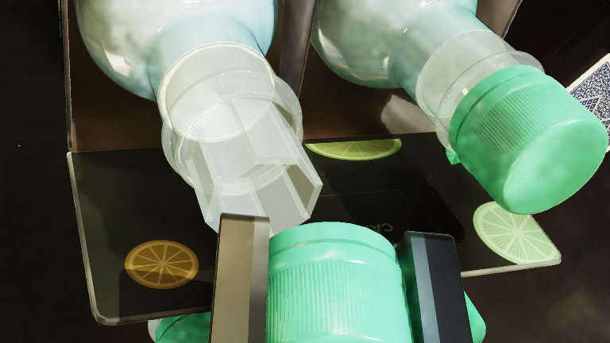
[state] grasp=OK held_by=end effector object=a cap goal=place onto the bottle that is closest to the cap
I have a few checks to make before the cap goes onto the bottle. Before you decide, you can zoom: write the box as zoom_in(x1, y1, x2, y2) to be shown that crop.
zoom_in(210, 43, 510, 343)
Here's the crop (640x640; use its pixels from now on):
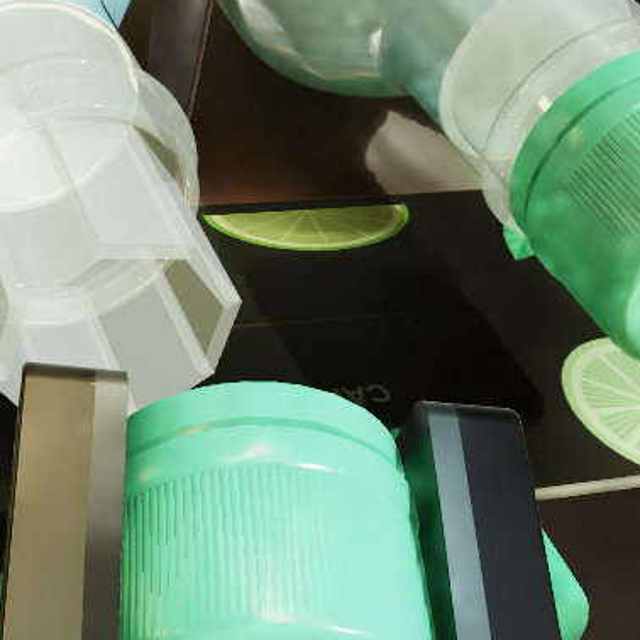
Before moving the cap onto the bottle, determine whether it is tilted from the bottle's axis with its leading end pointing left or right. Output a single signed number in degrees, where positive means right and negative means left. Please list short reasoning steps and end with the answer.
Leading end at (242, 480)
10 mm back along its center line: (252, 595)
If it were straight, that would be at (292, 583)
The difference has a component of 41.8 px left
At about 13.91 px/mm, that's 41.8 / 13.91 = 3.0 mm
Its tail end leans asin(3.0 / 10) = 17° that way, so its leading end points right
Answer: 17
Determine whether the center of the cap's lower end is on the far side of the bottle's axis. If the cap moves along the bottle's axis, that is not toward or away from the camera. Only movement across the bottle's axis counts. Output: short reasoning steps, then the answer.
Leading end at (242, 480), bottle at (118, 341)
Gap along the axis ≈ 9.7 mm
Pushed straight on, it lands at (200, 392)
Its miss has a component of 80.6 px to the far side
Scale that way ≈ 8.24 px/mm
Offset = 80.6 / 8.24 = 9.8 mm
Answer: yes
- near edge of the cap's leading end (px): (202, 384)
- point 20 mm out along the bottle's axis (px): (206, 544)
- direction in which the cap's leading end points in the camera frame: [-0.05, -0.72, 0.69]
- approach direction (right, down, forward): [-0.34, -0.64, 0.69]
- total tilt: 18 degrees
